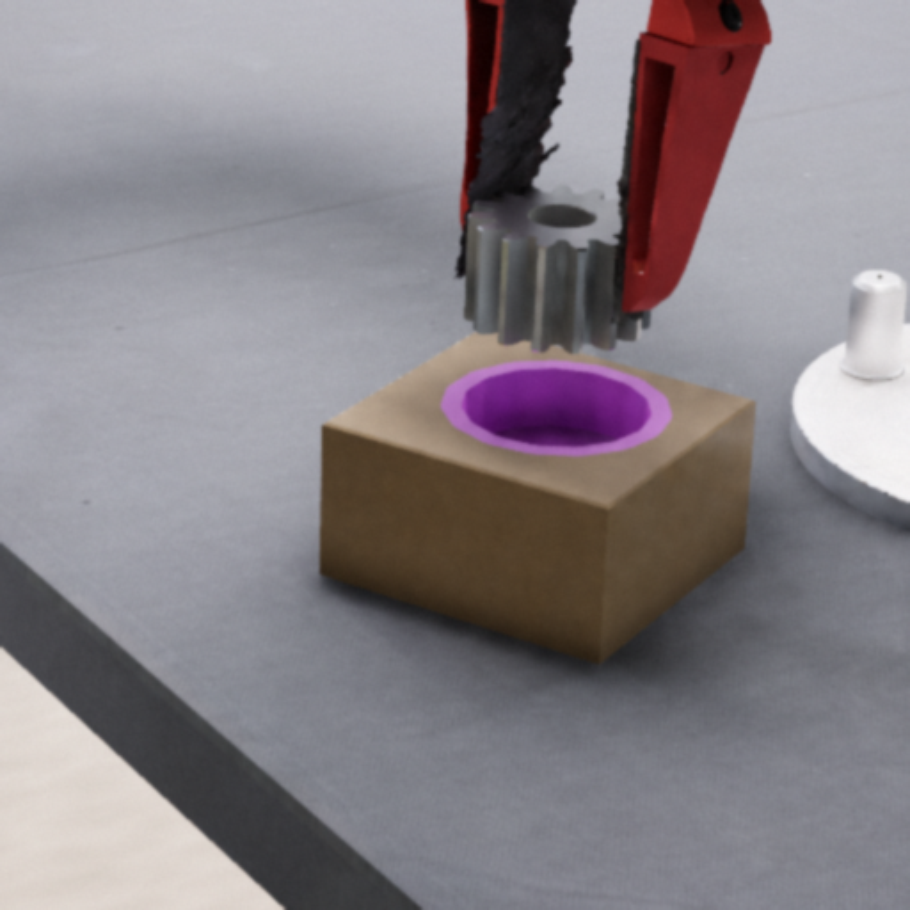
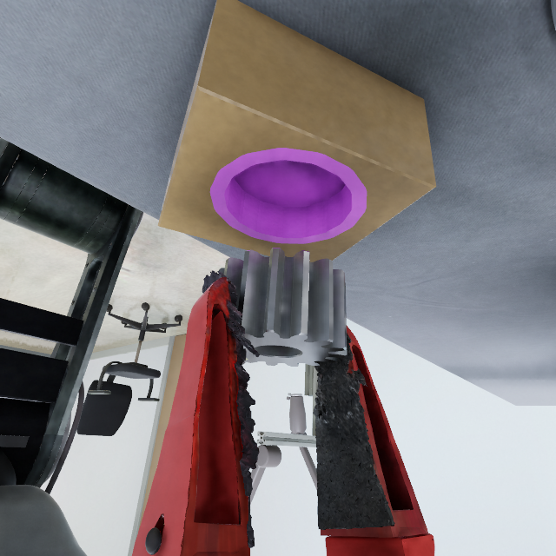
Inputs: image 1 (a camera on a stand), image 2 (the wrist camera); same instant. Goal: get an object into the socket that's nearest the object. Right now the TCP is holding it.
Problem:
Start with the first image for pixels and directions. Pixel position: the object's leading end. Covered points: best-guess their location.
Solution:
(556, 319)

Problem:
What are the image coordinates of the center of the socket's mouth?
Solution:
(556, 406)

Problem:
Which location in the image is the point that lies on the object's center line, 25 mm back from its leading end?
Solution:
(562, 215)

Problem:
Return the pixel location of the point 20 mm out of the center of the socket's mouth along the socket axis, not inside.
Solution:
(560, 327)

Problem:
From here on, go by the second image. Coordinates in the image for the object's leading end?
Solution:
(282, 278)

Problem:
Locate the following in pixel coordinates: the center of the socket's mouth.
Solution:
(287, 205)

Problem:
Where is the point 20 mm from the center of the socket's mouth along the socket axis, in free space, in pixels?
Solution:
(284, 256)

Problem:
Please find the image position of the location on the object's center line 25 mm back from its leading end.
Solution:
(277, 352)

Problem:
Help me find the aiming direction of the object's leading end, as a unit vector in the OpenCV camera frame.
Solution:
[0.06, -0.90, 0.43]

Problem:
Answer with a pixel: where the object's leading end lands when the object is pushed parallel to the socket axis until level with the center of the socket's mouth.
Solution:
(286, 216)

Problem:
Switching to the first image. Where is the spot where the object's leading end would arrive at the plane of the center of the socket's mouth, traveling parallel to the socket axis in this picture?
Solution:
(551, 419)

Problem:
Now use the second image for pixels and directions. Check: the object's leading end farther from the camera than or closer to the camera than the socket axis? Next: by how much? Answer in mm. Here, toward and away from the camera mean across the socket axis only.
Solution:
farther, 7.1 mm

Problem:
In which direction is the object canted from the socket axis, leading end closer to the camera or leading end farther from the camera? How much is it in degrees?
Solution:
farther, 1°

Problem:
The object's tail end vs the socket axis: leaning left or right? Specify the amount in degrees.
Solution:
0°

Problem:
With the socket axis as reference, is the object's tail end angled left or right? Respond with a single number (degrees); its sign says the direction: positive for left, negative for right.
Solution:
0

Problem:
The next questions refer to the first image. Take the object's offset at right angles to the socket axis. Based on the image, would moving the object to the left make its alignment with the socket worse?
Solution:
Yes
